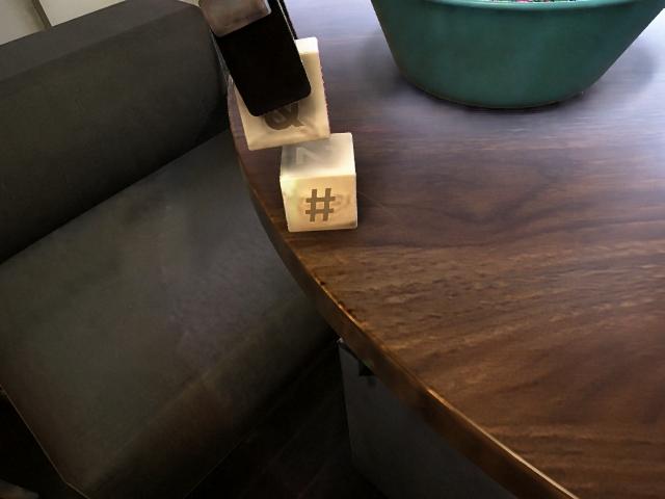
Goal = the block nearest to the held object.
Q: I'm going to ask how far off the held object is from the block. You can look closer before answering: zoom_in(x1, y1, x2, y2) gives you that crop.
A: zoom_in(170, 30, 380, 240)
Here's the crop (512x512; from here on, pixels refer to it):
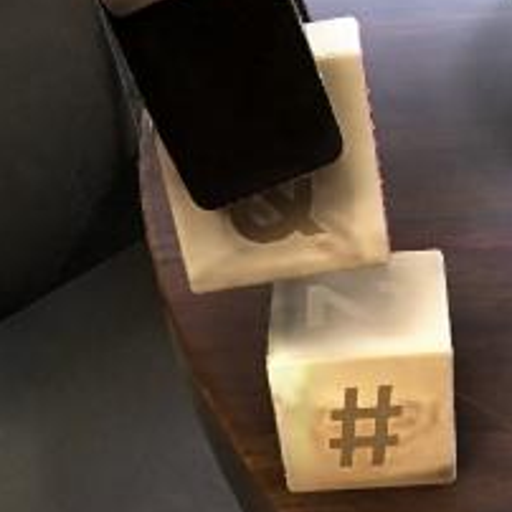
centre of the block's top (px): [357, 301]
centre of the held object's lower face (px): [293, 248]
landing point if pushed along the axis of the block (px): [303, 317]
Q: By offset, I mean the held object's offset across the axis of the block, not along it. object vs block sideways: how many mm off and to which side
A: 9.2 mm, left
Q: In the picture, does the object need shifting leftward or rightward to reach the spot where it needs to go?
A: It needs shifting rightward.
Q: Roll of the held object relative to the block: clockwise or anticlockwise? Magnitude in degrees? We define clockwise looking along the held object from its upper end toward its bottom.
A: anticlockwise, 3°
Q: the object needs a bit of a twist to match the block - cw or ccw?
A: cw
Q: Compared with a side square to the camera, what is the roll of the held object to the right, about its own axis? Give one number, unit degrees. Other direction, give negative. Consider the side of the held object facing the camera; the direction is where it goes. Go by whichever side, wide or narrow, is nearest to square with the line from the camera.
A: -5
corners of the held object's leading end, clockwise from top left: [208, 232], [384, 205], [392, 266], [190, 297]
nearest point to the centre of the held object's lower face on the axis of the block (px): [350, 231]
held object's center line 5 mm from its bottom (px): [287, 216]
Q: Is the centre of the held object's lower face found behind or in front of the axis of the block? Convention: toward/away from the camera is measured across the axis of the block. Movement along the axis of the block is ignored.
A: in front
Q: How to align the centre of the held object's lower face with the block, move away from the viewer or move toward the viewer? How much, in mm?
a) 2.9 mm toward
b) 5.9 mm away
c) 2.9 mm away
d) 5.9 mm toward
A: c
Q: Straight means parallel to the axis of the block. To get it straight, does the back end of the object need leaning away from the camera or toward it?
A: Toward the camera
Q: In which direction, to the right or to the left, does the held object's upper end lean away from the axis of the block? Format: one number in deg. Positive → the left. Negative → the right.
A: 3
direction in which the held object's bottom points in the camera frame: [0.14, 0.83, 0.54]
